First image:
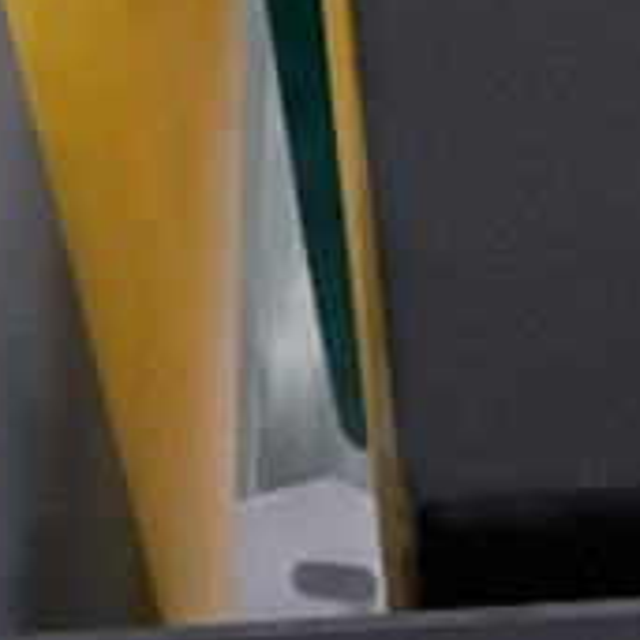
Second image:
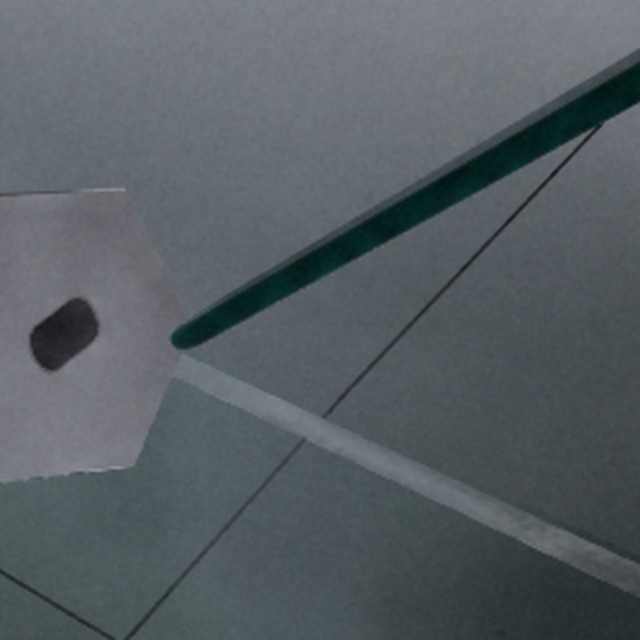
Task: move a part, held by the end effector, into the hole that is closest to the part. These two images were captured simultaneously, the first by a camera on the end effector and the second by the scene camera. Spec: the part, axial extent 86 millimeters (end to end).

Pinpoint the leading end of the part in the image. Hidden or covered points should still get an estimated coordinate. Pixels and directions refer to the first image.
(362, 442)
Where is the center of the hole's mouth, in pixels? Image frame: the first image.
(335, 582)
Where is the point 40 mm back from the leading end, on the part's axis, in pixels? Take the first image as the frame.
(320, 104)
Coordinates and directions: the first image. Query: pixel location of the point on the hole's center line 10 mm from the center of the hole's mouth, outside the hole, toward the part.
(355, 487)
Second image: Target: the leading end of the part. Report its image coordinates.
(179, 340)
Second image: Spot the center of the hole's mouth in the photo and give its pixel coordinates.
(64, 334)
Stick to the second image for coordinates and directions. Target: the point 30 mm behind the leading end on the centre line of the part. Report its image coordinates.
(484, 163)
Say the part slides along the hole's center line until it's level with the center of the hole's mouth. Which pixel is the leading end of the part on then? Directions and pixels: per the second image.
(66, 333)
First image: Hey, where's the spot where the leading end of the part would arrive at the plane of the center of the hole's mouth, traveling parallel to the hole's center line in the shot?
(333, 581)
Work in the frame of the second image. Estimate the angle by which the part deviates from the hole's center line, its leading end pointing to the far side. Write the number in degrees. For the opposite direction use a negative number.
0
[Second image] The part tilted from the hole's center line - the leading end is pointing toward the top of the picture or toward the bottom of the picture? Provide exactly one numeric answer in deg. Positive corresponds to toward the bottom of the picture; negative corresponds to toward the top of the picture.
24
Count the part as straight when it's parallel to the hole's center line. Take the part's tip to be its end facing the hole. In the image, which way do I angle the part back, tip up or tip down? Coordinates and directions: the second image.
Tip up
